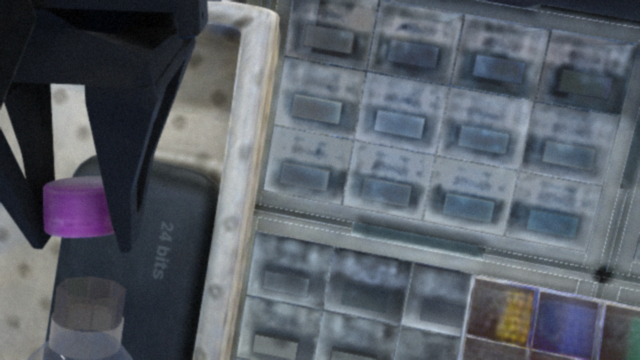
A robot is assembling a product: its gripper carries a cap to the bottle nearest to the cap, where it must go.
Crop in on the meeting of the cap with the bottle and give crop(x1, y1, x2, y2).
crop(0, 160, 170, 330)
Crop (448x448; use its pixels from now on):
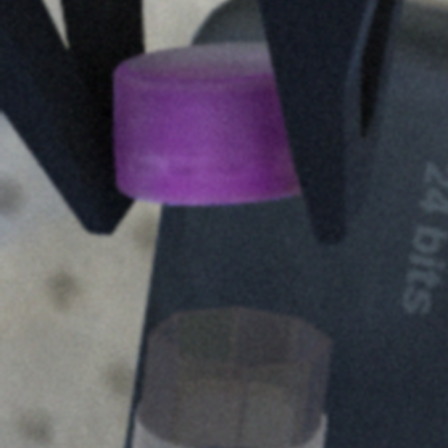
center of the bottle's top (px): (242, 337)
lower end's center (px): (230, 178)
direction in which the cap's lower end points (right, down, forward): [0.00, 0.98, 0.19]
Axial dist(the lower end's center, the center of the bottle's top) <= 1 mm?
no
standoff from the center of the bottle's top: 22 mm
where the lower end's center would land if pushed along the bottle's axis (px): (213, 324)
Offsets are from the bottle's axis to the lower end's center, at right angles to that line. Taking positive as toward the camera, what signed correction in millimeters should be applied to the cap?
+4 mm
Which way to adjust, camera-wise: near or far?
Near.
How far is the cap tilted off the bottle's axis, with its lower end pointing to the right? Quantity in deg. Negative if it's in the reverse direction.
9
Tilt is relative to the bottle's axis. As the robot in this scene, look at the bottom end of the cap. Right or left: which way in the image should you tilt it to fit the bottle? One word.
left
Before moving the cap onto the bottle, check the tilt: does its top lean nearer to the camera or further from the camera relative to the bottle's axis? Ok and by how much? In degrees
3 degrees further
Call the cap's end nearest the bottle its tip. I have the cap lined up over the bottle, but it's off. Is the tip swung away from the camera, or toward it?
Toward the camera.
